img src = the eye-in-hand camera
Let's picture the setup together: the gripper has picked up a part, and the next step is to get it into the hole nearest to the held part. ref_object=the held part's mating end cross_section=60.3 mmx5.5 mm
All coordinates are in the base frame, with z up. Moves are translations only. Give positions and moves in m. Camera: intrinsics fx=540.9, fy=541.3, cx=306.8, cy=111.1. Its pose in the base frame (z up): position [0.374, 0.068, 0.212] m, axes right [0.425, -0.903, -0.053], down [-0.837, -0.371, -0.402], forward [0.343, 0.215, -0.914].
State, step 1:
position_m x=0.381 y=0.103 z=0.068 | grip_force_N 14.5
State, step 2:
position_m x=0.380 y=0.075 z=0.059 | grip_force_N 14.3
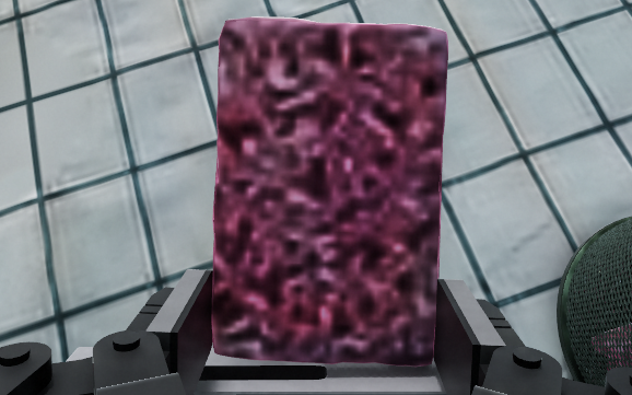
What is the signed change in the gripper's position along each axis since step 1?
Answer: x=-0.001 y=-0.028 z=-0.009

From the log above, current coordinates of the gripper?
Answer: x=0.380 y=0.075 z=0.059

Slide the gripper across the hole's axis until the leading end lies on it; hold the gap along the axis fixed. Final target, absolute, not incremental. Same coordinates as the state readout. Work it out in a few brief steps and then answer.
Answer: Now at x=0.380 y=0.075 z=0.059
Move by x=-0.013 y=0.027 z=0.000
x: 0.380 - 0.013 = 0.367
y: 0.075 + 0.027 = 0.102
z: 0.059 + 0.000 = 0.059
Answer: x=0.367 y=0.102 z=0.059

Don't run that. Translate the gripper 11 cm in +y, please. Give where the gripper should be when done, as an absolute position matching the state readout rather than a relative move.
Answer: x=0.380 y=0.185 z=0.059
